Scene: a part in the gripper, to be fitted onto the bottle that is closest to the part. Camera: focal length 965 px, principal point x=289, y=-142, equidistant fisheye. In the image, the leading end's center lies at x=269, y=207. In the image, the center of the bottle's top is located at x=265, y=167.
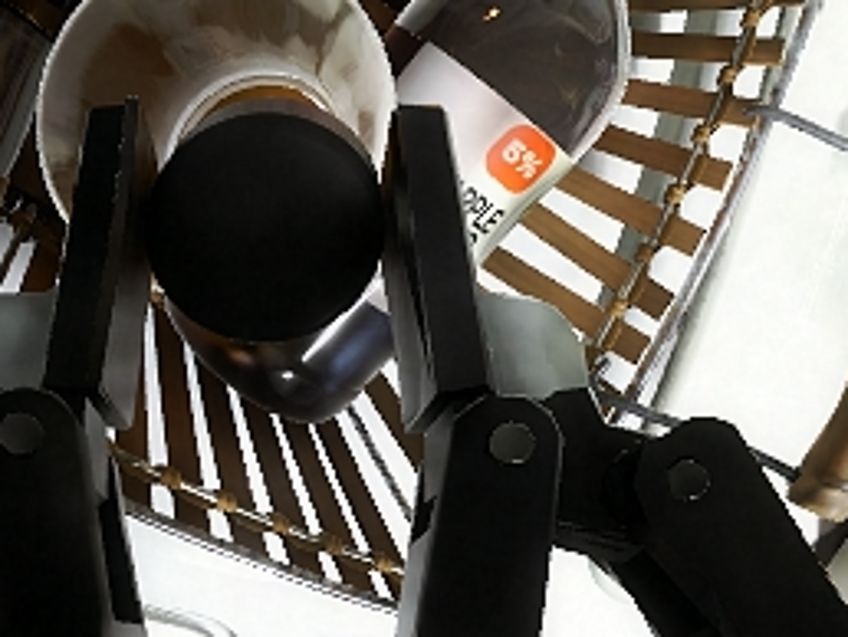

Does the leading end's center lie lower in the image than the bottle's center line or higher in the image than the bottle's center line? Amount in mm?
Lower, 4.7 mm
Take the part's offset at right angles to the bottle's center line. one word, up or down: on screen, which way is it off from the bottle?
down
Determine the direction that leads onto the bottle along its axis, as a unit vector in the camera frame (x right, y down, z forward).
[-0.21, 0.17, 0.96]
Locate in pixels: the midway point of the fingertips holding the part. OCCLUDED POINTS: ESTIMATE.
x=267, y=135
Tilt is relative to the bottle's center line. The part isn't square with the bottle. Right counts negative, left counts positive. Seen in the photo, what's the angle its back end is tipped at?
13°
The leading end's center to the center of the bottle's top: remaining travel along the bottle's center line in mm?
Unclear from nearly end-on: probably 0 to 8 mm. A side view would help.
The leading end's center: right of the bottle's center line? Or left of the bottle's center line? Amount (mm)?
Left, 0.4 mm
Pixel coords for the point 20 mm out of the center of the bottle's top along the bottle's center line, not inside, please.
x=297, y=192
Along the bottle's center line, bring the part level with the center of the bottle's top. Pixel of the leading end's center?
x=262, y=200
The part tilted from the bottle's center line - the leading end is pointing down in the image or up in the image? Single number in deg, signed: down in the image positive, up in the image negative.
-2
